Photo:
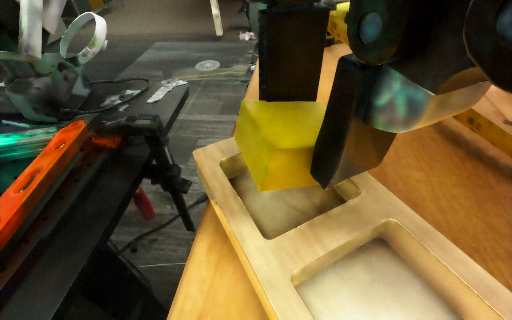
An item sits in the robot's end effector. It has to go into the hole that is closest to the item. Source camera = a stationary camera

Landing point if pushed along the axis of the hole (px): (286, 172)

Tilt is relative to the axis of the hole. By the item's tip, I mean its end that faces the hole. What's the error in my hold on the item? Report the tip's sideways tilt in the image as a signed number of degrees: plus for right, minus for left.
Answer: -13°
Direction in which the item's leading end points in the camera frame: [-0.19, 0.78, 0.60]

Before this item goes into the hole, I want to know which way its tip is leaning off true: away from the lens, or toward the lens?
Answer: Toward the lens

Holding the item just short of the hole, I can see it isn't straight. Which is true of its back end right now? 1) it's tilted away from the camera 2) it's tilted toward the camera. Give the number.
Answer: 1
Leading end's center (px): (287, 159)
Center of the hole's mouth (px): (285, 176)

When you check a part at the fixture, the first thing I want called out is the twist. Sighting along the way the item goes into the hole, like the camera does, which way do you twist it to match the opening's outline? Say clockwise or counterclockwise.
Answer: counterclockwise

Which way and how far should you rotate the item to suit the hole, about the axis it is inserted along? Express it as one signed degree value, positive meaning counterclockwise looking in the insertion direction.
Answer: +8°
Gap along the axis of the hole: 6.9 mm

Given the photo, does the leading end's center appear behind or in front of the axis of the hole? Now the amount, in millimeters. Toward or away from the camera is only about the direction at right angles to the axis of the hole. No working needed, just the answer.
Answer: Behind, 1.9 mm
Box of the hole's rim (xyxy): [217, 131, 364, 243]
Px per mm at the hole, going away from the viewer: 2.0
